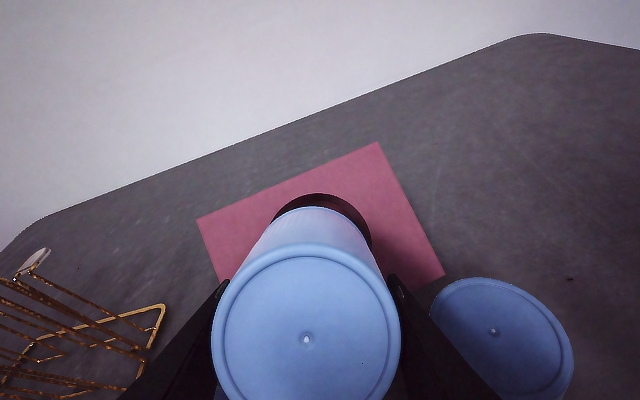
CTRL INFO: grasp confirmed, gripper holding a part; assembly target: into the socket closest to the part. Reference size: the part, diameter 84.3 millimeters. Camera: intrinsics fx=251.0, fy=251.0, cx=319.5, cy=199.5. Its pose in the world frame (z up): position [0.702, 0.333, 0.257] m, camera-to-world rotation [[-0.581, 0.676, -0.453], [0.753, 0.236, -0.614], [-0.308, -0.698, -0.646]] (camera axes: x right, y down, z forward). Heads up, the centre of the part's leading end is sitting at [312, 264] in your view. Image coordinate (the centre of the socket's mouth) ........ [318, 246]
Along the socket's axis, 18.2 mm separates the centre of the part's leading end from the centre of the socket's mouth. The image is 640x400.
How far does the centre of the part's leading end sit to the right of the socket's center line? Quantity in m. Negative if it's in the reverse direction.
-0.0048

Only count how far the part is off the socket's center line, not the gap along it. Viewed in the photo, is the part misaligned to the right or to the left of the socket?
Left

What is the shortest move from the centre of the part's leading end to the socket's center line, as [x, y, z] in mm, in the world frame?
[-12.3, -0.7, 6.0]

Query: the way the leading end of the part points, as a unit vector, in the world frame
[-0.41, -0.61, -0.67]

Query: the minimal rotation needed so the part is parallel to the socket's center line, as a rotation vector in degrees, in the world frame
[3, -5, 3]

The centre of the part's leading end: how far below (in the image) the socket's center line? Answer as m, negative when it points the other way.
0.0128

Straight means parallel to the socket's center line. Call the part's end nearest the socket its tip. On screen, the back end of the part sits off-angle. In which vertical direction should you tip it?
Up

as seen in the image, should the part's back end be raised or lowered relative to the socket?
it should be raised.

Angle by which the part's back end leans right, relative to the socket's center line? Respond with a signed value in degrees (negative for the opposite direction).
-1

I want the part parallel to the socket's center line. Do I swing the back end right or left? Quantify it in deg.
1° right

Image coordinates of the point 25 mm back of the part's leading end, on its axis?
[311, 273]

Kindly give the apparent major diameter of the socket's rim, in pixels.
109

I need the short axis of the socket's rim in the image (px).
107

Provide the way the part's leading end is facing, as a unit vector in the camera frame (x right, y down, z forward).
[-0.01, 0.05, 1.00]

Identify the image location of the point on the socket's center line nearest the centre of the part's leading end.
[319, 246]

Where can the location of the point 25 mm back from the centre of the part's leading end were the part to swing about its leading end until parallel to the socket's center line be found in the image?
[312, 268]

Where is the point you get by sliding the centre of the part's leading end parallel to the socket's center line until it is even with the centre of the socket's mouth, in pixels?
[312, 262]
